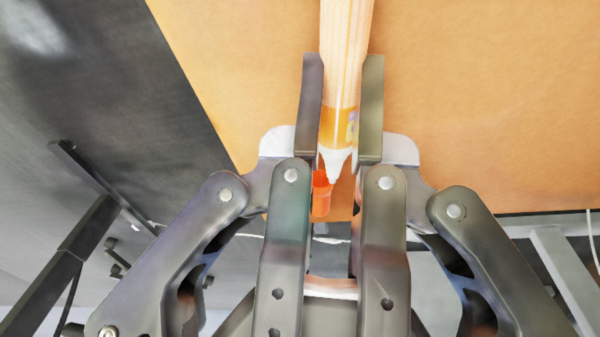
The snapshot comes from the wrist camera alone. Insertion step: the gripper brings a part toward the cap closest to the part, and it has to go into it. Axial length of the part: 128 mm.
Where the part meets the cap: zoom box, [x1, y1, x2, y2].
[290, 140, 390, 240]
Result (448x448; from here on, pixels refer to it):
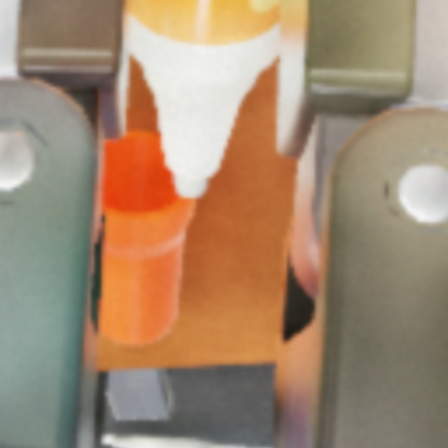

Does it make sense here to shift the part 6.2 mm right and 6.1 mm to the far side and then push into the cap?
No. That move goes the wrong way. Move the part 6.2 mm left and 6.1 mm to the far side. Then push it straight in.
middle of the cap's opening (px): [136, 173]
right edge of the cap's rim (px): [190, 176]
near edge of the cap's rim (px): [134, 213]
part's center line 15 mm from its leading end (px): [197, 95]
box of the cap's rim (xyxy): [83, 136, 190, 213]
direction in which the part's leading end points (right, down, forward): [0.03, 0.70, 0.71]
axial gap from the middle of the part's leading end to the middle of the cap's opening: 4.1 mm
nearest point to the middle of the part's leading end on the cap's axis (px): [137, 149]
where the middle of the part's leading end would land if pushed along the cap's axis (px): [188, 214]
